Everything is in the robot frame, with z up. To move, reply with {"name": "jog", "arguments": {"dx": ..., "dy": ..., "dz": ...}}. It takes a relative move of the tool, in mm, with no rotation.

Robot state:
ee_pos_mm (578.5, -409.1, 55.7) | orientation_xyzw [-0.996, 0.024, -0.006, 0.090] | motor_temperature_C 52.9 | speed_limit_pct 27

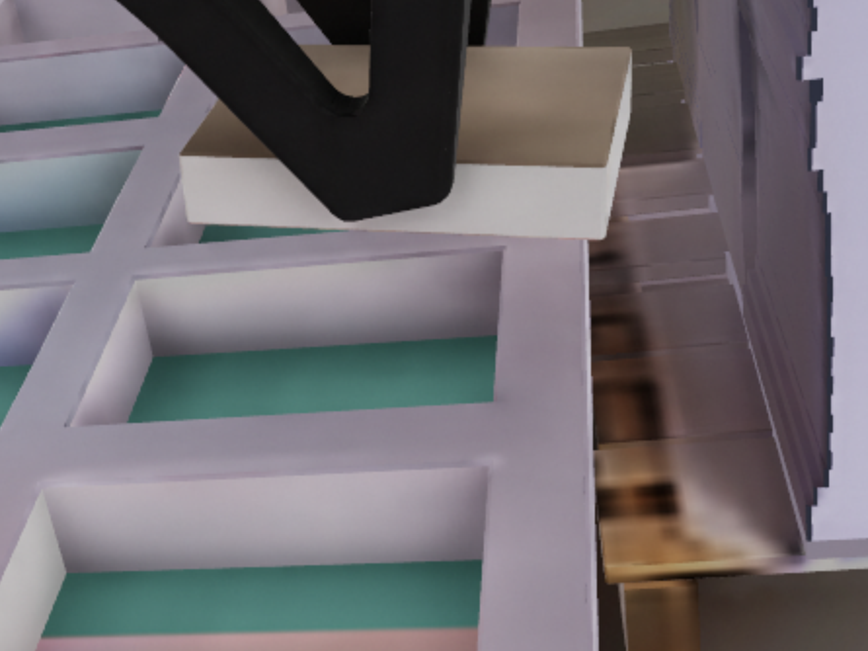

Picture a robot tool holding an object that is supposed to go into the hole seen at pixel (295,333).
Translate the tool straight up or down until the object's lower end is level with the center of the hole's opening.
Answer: {"name": "jog", "arguments": {"dx": 0.0, "dy": 0.0, "dz": -21.2}}
